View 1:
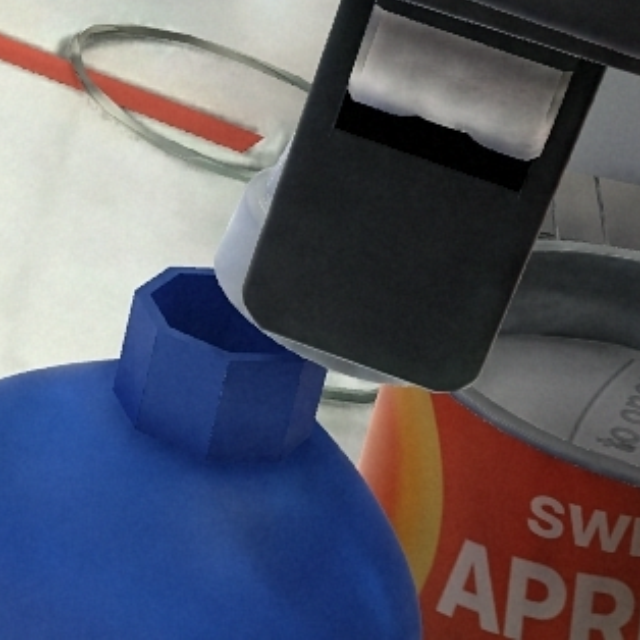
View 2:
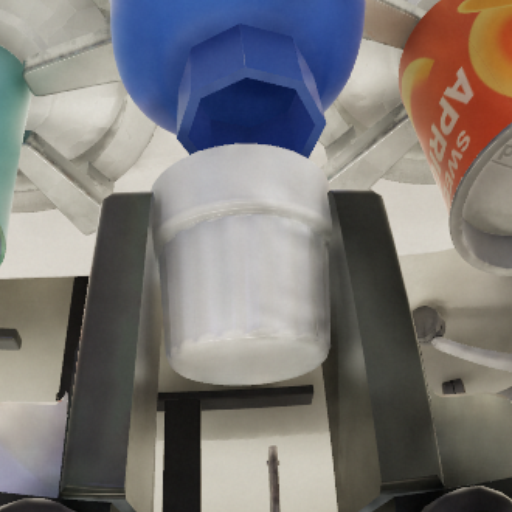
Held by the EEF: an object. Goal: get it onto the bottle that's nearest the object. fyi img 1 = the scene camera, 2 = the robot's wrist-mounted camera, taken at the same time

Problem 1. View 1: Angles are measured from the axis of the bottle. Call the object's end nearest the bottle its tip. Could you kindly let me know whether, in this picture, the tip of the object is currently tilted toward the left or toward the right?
The tip is tilted toward the left.
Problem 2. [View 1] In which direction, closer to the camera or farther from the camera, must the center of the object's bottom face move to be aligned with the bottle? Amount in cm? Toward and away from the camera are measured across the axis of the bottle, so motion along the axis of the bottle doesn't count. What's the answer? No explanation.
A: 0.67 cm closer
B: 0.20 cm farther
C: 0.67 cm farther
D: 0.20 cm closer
B
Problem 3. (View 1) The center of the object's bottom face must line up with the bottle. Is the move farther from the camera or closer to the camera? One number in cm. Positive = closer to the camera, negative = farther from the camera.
-0.20
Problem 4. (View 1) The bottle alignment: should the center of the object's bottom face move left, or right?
left
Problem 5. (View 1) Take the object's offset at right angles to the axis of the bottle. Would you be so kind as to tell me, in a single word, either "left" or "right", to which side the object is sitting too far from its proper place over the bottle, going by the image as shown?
right
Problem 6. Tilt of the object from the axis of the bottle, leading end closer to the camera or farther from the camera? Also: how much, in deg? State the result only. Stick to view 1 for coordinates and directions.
1 deg farther
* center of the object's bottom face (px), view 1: (332, 311)
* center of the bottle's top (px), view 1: (236, 312)
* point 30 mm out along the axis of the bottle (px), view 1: (307, 25)
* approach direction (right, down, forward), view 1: [-0.17, 0.89, 0.42]
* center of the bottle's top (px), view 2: (252, 131)
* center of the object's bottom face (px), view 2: (239, 198)
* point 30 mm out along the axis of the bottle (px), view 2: (273, 329)
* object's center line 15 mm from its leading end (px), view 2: (245, 299)
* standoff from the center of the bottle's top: 0.36 cm
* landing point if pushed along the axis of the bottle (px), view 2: (238, 180)
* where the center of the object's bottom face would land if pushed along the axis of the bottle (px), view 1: (323, 344)
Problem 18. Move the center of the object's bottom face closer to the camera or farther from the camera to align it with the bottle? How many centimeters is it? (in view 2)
0.86 cm closer
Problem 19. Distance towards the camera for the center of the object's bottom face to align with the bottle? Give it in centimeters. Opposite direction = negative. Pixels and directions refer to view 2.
0.86
